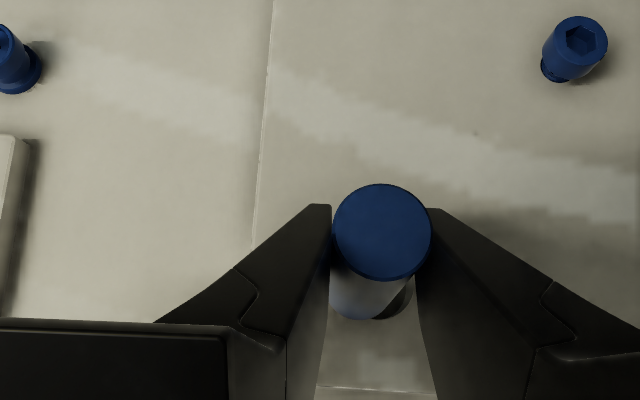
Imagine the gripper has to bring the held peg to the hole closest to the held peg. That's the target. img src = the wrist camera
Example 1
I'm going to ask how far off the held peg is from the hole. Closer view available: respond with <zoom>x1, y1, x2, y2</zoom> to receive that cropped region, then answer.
<zoom>260, 160, 460, 360</zoom>
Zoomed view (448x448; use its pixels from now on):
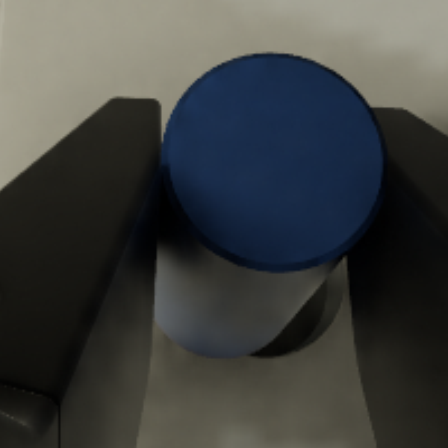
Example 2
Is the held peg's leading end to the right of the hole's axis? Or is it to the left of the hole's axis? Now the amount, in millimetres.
5 mm left
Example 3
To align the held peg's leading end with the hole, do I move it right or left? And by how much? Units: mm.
5 mm right
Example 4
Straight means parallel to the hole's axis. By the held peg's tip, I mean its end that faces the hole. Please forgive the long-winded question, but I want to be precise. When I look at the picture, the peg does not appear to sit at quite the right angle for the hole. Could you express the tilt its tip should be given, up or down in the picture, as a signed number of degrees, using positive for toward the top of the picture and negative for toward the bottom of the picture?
+5°
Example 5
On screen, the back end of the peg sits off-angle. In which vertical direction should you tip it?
Down
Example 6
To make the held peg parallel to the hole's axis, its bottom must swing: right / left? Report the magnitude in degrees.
1 degree right
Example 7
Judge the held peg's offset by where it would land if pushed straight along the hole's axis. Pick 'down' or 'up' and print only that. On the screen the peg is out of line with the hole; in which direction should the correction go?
up
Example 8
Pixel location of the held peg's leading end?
[220, 282]
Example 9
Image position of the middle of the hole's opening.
[264, 275]
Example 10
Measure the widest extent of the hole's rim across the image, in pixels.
161
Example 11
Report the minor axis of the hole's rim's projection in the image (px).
157
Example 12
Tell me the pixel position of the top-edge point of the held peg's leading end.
[218, 206]
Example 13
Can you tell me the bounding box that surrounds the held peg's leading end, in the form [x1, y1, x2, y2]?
[143, 207, 296, 359]
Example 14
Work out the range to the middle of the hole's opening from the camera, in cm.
14.5 cm
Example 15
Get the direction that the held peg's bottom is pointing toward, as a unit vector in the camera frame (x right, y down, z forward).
[-0.02, 0.31, 0.95]
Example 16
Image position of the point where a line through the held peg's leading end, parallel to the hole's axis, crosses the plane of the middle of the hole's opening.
[219, 283]
